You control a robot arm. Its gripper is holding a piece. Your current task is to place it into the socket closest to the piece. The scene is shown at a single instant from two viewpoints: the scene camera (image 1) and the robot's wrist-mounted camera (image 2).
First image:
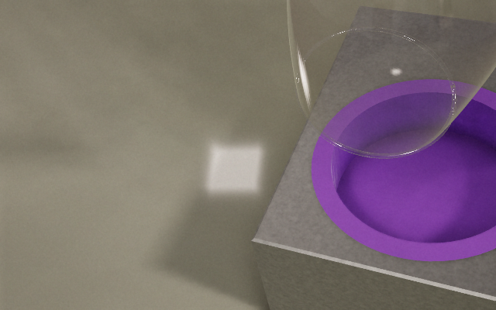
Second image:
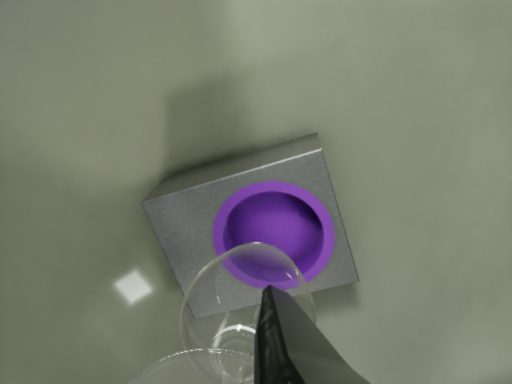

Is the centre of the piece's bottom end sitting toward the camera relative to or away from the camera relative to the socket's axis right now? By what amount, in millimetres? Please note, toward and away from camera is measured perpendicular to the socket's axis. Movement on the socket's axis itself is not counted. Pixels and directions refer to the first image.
away, 19.8 mm
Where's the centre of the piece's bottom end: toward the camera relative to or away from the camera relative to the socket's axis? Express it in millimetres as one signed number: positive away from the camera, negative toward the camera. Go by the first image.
19.8
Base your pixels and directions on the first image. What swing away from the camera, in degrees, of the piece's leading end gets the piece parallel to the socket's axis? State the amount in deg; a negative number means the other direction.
-8
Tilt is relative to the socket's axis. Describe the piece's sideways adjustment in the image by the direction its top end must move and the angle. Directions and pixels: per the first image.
Left, 12°
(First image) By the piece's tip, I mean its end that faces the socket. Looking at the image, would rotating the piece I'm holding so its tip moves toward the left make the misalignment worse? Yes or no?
Yes
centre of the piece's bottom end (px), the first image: (375,90)
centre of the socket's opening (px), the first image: (428,161)
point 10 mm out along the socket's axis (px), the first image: (428,138)
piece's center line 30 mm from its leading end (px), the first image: (394,22)
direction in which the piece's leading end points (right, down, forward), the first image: [-0.03, 0.53, 0.85]
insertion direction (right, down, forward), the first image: [0.16, 0.65, 0.75]
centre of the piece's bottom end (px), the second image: (256,284)
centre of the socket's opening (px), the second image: (272,238)
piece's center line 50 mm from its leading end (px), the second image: (247,324)
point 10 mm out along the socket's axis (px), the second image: (272,247)
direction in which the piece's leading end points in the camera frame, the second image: [0.08, -0.11, 0.99]
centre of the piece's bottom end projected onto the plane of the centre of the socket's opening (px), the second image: (258,274)
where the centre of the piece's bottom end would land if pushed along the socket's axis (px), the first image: (376,112)
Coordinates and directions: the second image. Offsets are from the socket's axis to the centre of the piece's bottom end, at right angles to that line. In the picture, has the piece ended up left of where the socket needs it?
Yes
